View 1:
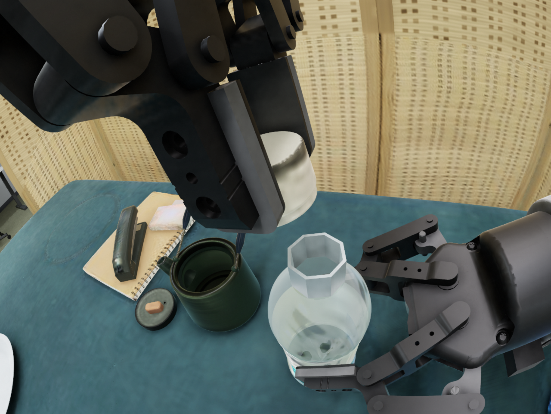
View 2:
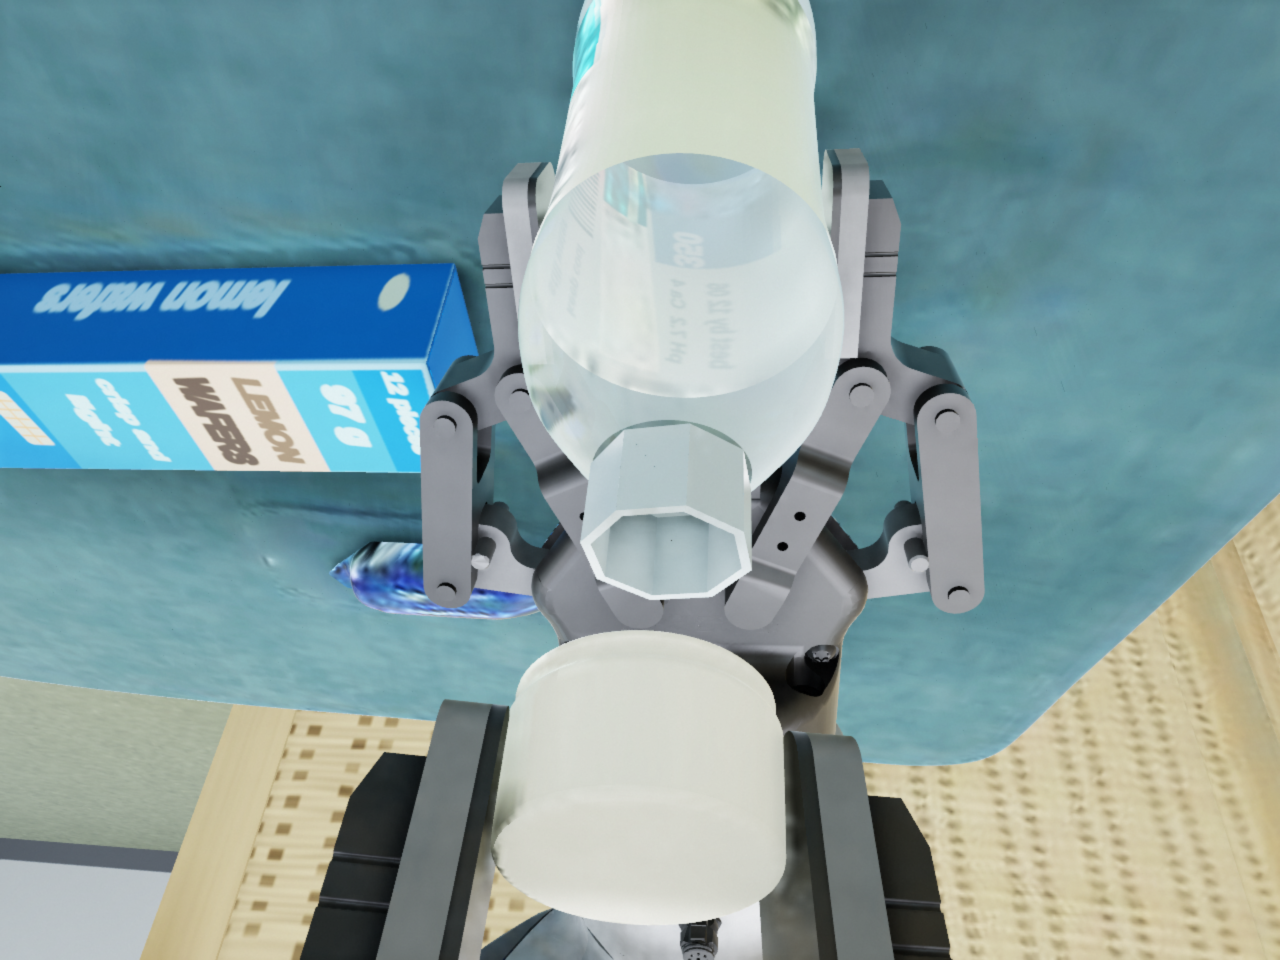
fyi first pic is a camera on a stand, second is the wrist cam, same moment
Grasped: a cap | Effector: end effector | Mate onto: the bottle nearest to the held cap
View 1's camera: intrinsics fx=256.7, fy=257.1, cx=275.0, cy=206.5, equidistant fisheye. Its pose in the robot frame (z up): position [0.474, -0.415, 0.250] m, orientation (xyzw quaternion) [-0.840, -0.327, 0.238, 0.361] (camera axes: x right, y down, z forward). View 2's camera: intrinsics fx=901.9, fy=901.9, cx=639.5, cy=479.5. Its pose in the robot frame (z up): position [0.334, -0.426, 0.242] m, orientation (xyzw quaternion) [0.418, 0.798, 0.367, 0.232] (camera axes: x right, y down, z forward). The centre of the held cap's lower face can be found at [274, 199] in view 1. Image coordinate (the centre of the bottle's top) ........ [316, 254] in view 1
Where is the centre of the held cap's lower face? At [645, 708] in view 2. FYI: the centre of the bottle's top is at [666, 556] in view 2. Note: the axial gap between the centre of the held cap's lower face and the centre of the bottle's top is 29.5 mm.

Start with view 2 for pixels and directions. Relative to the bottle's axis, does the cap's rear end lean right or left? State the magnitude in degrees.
right, 1°

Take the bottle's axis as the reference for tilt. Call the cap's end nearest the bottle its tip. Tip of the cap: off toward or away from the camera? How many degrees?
Away, 8°

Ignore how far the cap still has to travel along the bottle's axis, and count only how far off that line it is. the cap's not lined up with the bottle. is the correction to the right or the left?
to the right

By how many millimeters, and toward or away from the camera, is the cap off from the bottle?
12.5 mm toward the camera.

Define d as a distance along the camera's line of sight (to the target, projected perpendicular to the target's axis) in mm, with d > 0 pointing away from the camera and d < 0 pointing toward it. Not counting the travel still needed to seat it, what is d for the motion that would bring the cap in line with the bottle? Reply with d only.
12.5
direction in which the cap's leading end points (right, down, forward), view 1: [0.30, 0.77, 0.57]
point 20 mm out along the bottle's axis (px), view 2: [660, 681]
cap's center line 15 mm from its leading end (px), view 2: [638, 833]
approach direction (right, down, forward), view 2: [0.06, -0.78, 0.62]
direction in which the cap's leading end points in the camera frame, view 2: [0.05, -0.68, 0.73]
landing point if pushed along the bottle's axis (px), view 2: [658, 505]
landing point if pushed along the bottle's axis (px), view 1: [286, 254]

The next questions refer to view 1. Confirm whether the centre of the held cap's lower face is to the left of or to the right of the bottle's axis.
left

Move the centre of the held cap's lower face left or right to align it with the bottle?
right
